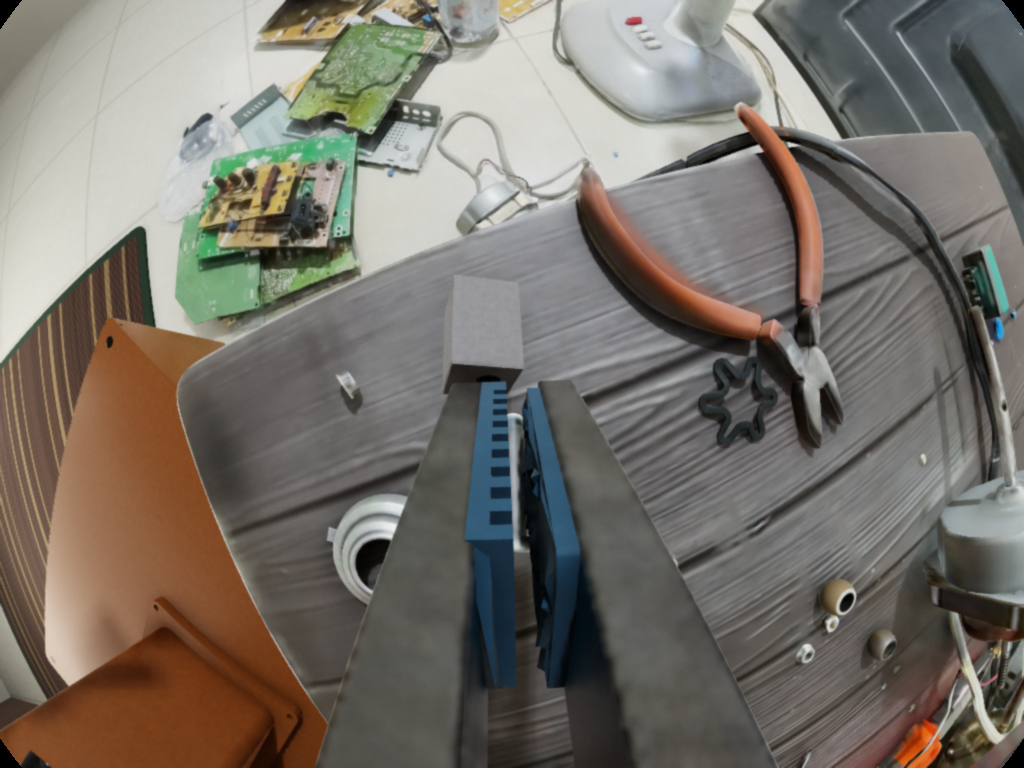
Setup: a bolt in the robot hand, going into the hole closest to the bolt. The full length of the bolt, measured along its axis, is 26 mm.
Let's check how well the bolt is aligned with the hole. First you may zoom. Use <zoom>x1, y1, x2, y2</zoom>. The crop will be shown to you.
<zoom>390, 340, 660, 610</zoom>
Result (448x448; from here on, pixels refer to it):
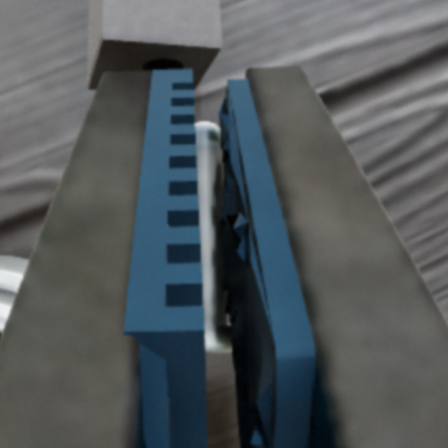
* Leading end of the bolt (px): (203, 126)
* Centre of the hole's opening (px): (163, 67)
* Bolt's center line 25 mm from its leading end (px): (209, 343)
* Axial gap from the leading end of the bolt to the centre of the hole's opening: 5.7 mm
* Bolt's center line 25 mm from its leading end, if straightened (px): (213, 343)
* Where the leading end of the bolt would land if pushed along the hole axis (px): (200, 81)

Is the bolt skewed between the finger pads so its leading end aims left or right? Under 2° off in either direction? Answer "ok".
ok

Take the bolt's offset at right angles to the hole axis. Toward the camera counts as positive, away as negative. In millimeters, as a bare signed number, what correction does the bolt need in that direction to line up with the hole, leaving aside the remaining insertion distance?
4.3

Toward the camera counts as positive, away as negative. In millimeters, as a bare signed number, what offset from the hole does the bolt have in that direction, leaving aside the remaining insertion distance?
-4.3

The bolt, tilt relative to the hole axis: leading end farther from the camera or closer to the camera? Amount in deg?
0°
